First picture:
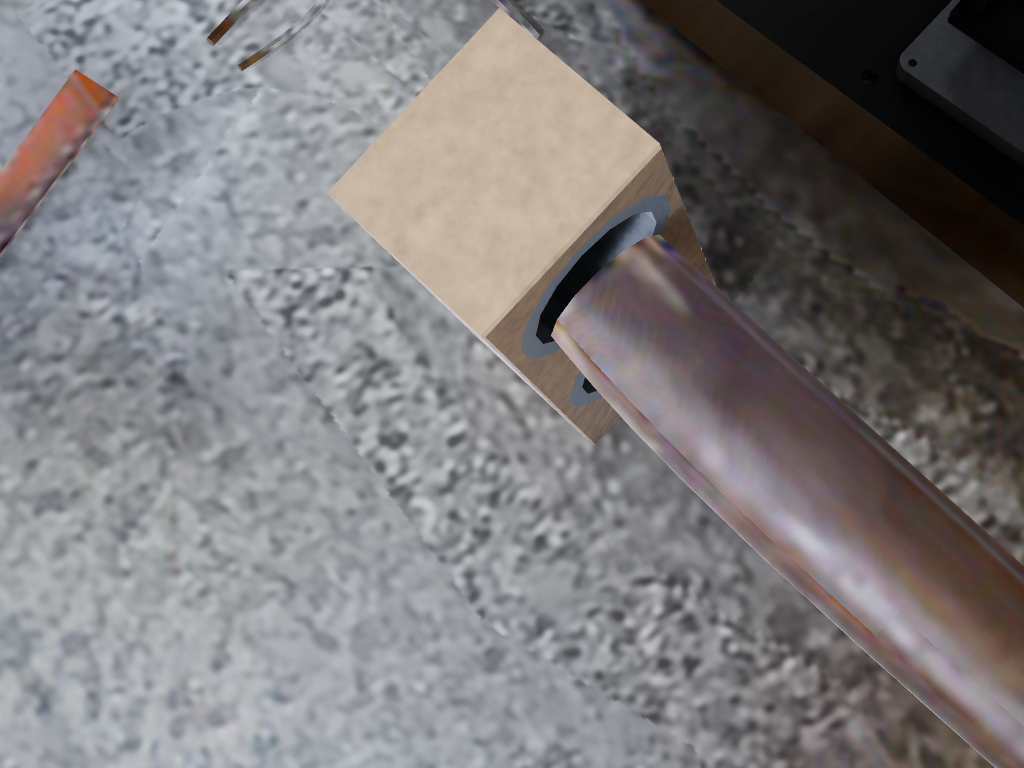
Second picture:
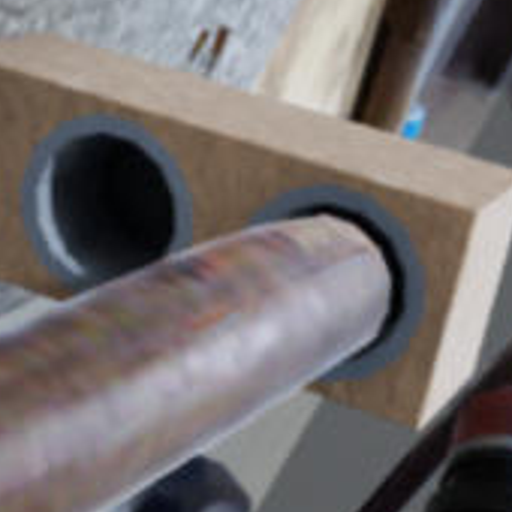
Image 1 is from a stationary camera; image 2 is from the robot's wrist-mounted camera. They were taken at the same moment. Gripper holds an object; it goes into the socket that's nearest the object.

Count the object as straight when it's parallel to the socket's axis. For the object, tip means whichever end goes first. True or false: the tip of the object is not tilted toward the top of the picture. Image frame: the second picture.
True
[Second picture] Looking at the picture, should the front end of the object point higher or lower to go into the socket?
higher
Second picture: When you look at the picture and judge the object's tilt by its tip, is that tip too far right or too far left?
The tip is too far right.
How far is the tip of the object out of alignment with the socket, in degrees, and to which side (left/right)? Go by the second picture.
2 degrees, right
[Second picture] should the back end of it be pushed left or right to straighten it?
right
